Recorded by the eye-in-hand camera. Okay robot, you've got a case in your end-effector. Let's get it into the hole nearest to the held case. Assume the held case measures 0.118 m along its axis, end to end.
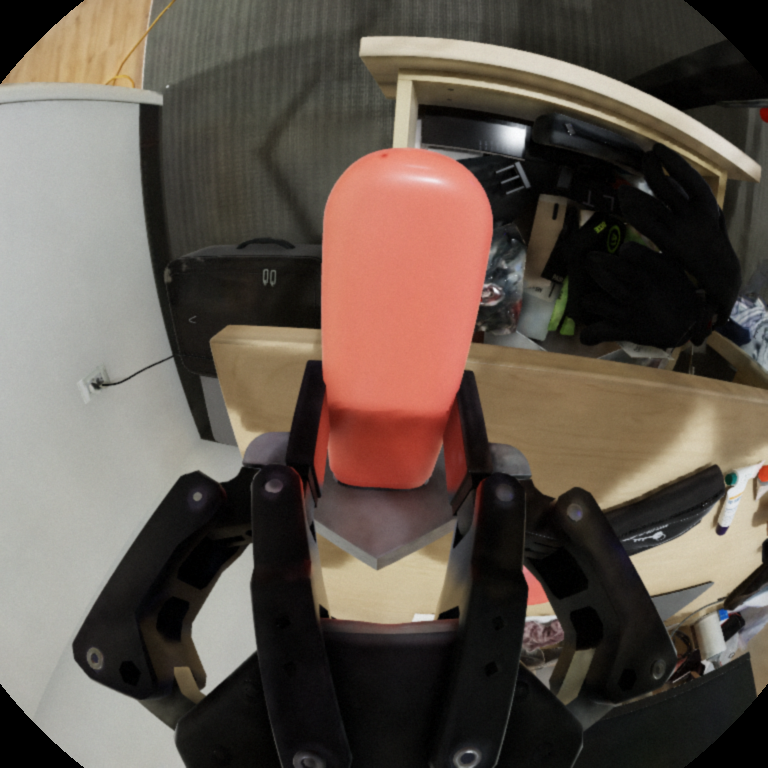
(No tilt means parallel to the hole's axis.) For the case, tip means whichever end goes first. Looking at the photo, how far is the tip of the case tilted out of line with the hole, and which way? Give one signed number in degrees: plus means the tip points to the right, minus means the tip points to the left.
-3°
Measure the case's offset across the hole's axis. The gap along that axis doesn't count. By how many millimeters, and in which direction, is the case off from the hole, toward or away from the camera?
4.2 mm toward the camera
